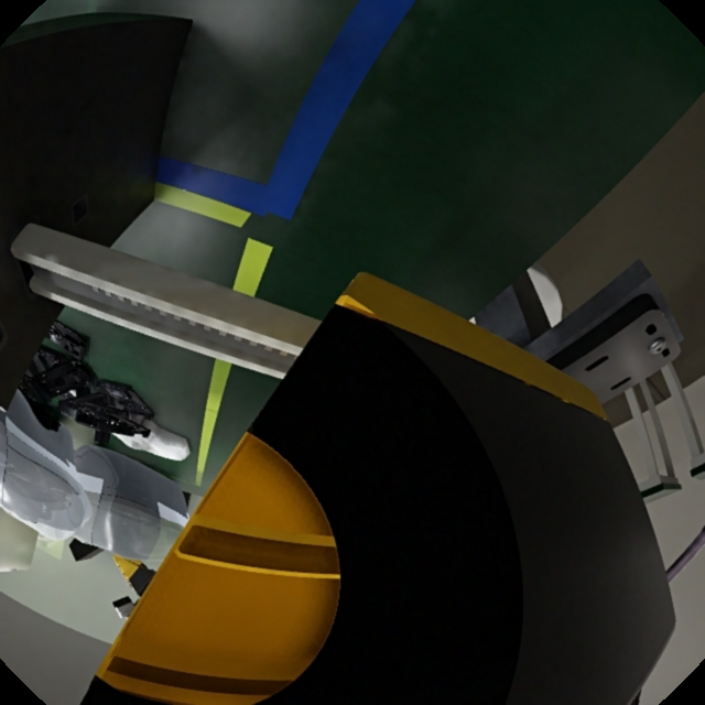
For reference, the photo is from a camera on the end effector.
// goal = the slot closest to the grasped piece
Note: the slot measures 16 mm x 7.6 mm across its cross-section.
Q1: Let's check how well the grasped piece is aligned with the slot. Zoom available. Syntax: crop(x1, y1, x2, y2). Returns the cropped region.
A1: crop(0, 130, 300, 430)
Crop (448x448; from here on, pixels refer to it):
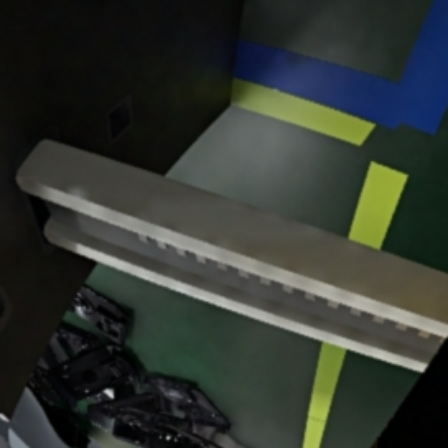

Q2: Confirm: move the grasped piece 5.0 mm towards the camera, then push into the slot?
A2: Not yet. That move goes the wrong way. Twist the grasped piece 8 degrees clockwise, as seen from its rear end. Move the grasped piece 5.0 mm away from the camera. Then push it straight in.

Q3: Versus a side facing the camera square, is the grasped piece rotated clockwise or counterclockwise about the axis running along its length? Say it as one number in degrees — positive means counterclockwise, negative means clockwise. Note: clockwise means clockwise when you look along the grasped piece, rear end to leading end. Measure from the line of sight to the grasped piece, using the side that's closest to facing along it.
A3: -28

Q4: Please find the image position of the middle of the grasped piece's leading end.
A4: (41, 191)

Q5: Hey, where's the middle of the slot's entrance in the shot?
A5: (48, 192)

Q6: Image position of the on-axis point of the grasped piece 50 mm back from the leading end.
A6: (369, 305)

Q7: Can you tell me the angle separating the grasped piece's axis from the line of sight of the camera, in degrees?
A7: 51 degrees

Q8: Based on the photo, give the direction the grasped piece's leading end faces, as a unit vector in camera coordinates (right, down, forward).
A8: [-0.89, -0.30, -0.35]

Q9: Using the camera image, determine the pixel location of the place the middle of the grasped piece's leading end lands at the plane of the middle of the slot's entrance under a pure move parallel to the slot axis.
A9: (29, 186)

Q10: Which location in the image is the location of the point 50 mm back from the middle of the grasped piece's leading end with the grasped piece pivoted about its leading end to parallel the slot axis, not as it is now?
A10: (367, 312)

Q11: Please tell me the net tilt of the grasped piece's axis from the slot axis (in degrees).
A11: 2 degrees
